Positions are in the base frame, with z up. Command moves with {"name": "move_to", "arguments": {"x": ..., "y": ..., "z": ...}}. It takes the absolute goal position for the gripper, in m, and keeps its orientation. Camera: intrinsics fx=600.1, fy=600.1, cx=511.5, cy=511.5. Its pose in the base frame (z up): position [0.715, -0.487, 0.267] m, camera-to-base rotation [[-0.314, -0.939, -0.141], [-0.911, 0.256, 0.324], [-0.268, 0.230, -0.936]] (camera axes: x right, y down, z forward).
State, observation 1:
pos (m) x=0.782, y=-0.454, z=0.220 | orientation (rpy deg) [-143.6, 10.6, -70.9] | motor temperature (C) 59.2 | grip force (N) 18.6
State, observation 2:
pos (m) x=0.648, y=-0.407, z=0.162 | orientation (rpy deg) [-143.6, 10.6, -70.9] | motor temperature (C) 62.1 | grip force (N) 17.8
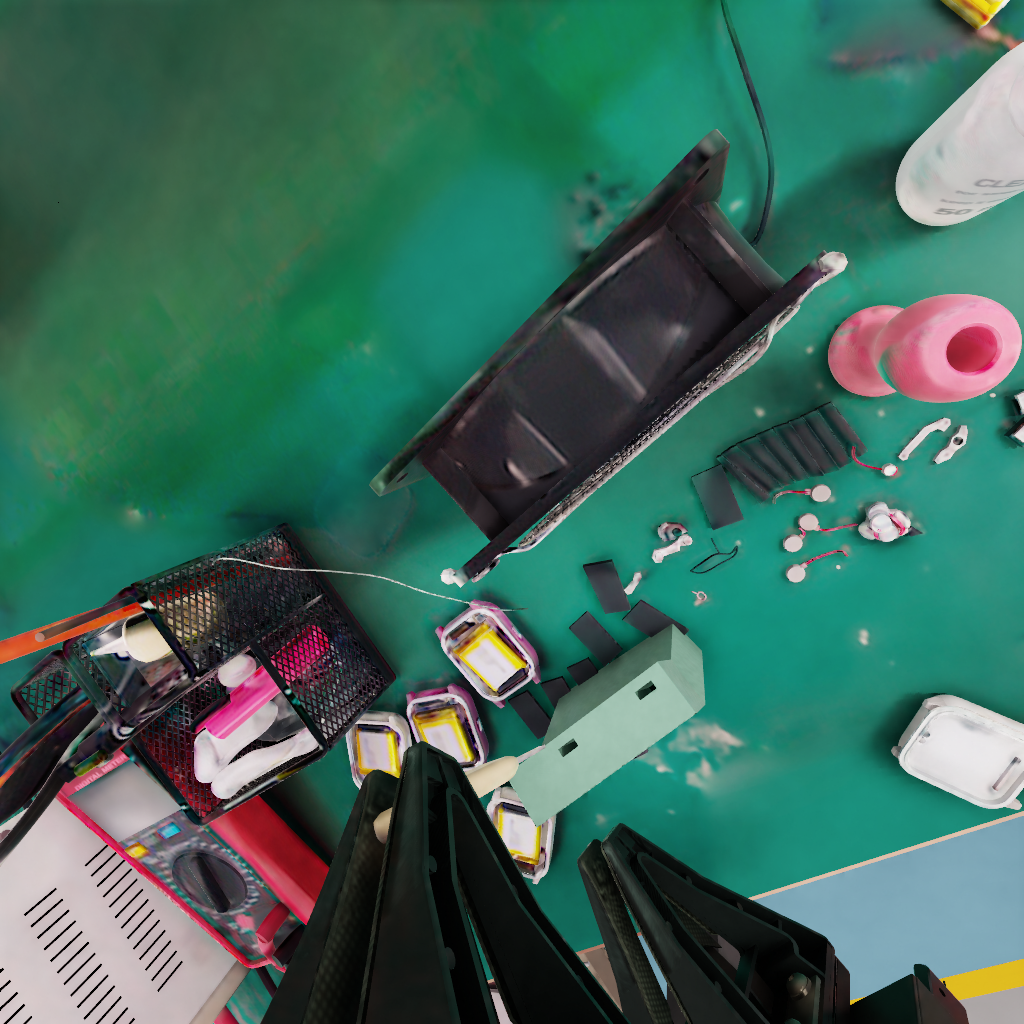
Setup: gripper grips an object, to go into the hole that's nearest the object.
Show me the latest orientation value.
[-143.6, 10.6, -70.9]
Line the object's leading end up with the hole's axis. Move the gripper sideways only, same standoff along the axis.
{"name": "move_to", "arguments": {"x": 0.646, "y": -0.412, "z": 0.163}}
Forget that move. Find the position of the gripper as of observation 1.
x=0.782, y=-0.454, z=0.220
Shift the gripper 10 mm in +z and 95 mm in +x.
{"name": "move_to", "arguments": {"x": 0.743, "y": -0.407, "z": 0.172}}
